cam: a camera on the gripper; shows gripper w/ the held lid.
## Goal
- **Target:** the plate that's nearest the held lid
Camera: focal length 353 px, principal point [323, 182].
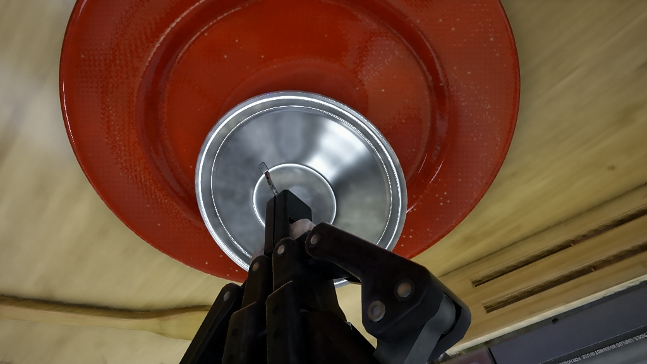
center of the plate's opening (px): [301, 159]
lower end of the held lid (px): [297, 197]
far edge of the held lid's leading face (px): [294, 275]
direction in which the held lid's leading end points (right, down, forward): [0.17, -0.36, 0.92]
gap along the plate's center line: 20.8 mm
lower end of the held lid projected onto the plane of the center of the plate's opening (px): [297, 176]
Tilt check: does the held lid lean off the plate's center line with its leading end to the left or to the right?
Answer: right
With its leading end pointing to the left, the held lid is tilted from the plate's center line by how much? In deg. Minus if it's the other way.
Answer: -14
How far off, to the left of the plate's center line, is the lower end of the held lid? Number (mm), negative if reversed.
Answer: 3.0
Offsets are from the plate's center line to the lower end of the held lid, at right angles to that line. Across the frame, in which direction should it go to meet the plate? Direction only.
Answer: right
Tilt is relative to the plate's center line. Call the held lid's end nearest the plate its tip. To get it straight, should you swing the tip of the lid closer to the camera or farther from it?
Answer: closer
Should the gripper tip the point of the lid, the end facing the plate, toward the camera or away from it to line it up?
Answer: Toward the camera
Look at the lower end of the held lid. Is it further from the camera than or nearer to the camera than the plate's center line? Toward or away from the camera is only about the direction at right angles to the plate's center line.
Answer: further
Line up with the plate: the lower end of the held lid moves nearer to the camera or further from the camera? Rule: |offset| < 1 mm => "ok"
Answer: nearer
